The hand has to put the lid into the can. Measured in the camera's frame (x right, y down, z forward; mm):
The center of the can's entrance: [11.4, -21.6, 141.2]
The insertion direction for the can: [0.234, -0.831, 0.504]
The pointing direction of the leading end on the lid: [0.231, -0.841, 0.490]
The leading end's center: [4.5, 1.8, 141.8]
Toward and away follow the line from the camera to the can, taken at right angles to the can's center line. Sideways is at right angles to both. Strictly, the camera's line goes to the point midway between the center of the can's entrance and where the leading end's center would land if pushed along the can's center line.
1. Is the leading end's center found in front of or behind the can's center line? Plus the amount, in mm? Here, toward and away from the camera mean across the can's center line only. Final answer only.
behind, 12.8 mm

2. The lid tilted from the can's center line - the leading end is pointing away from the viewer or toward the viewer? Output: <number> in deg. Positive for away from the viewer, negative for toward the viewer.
-1

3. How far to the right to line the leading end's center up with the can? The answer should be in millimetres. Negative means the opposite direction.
0.8

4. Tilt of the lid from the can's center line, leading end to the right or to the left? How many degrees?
0°
